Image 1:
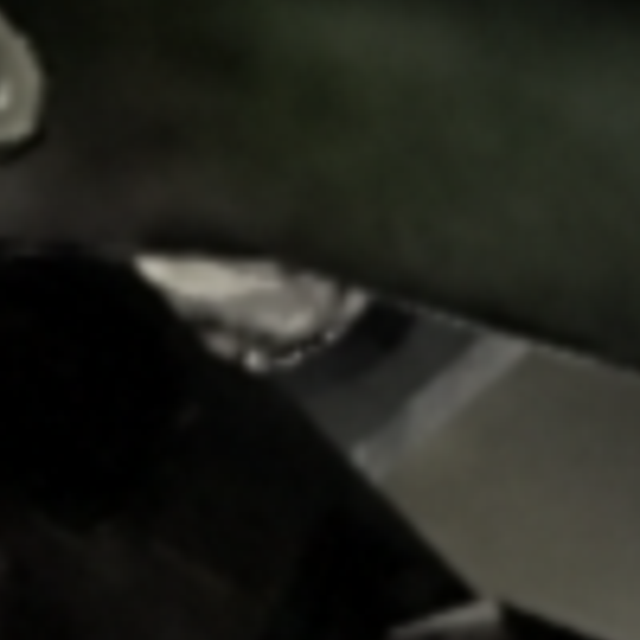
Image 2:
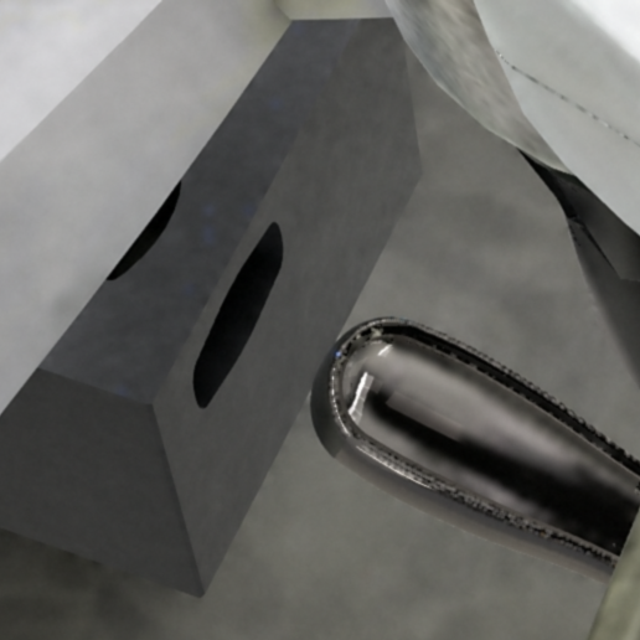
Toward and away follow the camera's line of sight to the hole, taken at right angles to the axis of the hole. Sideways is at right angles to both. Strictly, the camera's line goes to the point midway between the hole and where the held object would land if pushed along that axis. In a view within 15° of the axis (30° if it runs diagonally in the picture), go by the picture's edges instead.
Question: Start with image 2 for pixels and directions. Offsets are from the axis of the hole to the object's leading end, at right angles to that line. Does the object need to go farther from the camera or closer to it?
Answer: Farther from the camera, by 1.9 mm.
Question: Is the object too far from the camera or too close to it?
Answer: Too close to the camera, by 1.9 mm.
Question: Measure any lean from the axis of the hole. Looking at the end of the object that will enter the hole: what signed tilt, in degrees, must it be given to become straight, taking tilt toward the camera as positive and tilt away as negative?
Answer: -20°
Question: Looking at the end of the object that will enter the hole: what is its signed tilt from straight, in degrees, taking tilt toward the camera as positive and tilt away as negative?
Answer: 20°
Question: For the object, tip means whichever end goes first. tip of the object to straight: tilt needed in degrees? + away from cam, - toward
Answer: +20°
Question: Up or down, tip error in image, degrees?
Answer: Up 10°
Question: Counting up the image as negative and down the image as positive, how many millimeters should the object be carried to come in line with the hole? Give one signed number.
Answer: -2.2 mm
